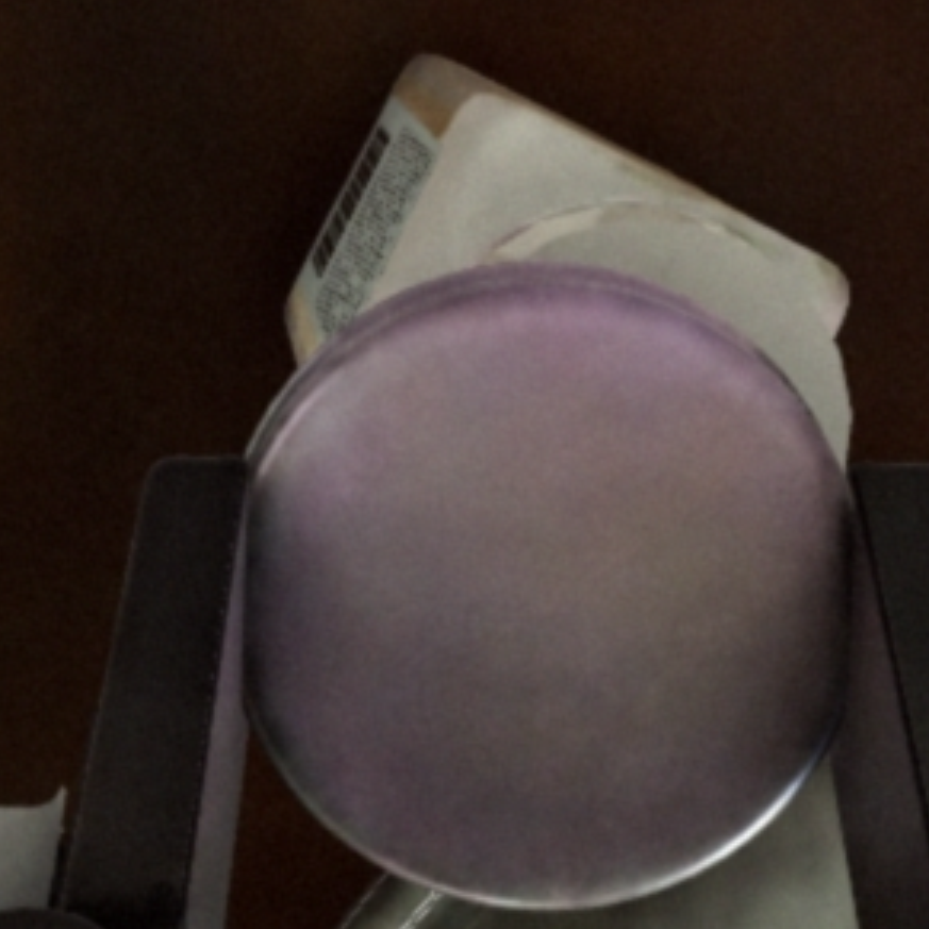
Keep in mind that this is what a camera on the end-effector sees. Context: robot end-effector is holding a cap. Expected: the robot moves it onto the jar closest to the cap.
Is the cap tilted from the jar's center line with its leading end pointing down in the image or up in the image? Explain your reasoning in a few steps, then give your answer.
Leading end at (540, 570)
10 mm back along its center line: (549, 606)
If it were straight, that would be at (564, 616)
The difference has a component of 9.8 px up in the image
At about 14.39 px/mm, that's 9.8 / 14.39 = 0.7 mm
Its rear end leans asin(0.7 / 10) = 4° that way, so its leading end points down in the image
Answer: down

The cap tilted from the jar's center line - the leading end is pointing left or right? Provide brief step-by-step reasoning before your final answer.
Leading end at (540, 570)
10 mm back along its center line: (549, 606)
If it were straight, that would be at (564, 616)
The difference has a component of 14.3 px left
At about 14.92 px/mm, that's 14.3 / 14.92 = 1.0 mm
Its rear end leans asin(1.0 / 10) = 6° that way, so its leading end points right
Answer: right

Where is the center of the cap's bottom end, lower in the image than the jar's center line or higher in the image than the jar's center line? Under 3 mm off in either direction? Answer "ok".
ok

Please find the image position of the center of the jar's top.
(638, 437)

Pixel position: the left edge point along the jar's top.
(417, 446)

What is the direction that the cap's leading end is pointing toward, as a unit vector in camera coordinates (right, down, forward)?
[-0.07, -0.14, 0.99]

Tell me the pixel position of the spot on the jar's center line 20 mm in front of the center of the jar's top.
(689, 498)

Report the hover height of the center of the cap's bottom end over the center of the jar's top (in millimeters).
34.1 mm

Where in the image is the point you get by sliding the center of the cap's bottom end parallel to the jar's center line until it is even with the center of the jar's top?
(479, 451)
